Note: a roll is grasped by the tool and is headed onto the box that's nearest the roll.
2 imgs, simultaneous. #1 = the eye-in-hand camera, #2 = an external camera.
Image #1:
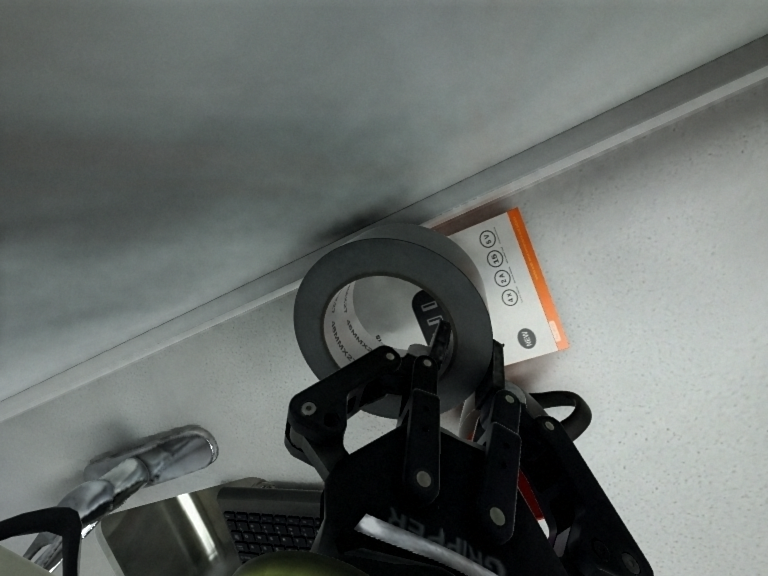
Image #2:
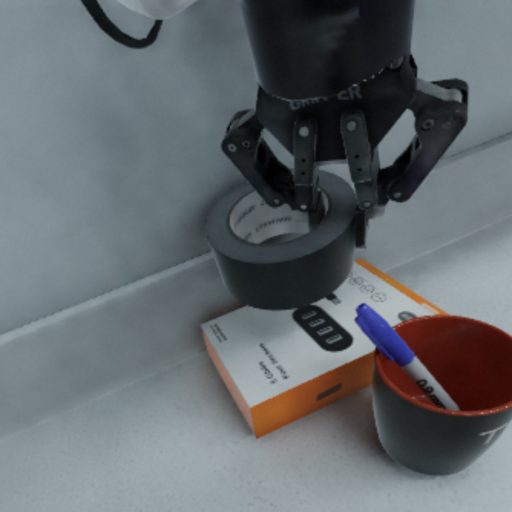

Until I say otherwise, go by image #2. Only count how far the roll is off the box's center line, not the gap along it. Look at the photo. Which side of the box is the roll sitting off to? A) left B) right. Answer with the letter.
A
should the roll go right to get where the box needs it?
yes
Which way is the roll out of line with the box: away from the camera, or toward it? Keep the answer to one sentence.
It is out of line away from the camera.
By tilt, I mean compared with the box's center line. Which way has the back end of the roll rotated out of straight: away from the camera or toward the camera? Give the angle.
Toward the camera, 11°
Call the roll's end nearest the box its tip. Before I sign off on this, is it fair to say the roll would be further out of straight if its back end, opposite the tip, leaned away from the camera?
No
